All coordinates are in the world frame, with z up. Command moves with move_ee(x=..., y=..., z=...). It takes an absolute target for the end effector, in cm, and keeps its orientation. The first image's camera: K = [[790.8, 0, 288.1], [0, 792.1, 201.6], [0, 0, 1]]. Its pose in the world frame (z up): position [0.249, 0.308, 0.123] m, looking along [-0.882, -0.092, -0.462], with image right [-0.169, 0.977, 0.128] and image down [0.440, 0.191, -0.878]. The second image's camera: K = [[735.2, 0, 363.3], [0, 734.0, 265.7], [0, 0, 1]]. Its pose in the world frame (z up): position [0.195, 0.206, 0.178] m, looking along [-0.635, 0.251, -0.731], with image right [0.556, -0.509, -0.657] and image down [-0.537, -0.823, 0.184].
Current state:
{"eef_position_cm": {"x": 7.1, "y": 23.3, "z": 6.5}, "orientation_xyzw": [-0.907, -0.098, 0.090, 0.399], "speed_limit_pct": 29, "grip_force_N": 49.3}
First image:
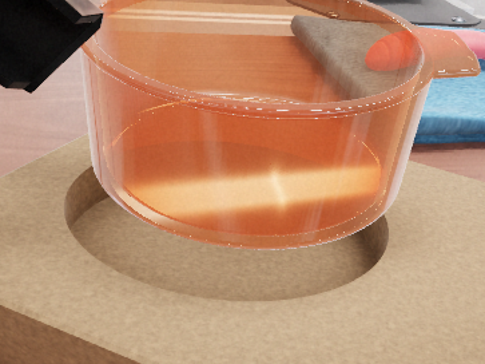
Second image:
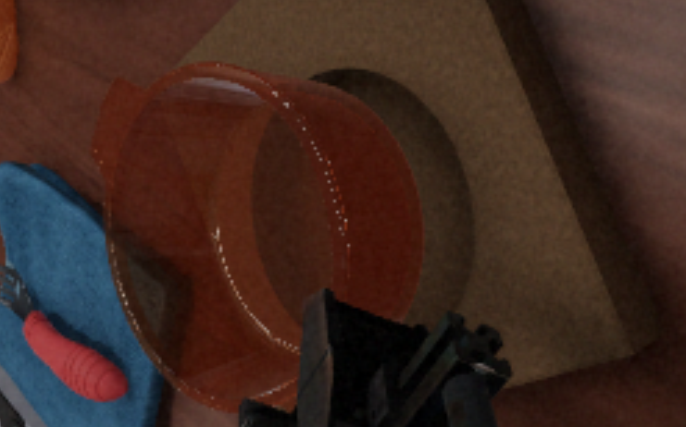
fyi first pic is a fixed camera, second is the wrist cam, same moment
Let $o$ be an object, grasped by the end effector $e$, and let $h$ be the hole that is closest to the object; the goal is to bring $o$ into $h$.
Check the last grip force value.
49.3 N

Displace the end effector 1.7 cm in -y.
move_ee(x=7.1, y=21.6, z=6.5)
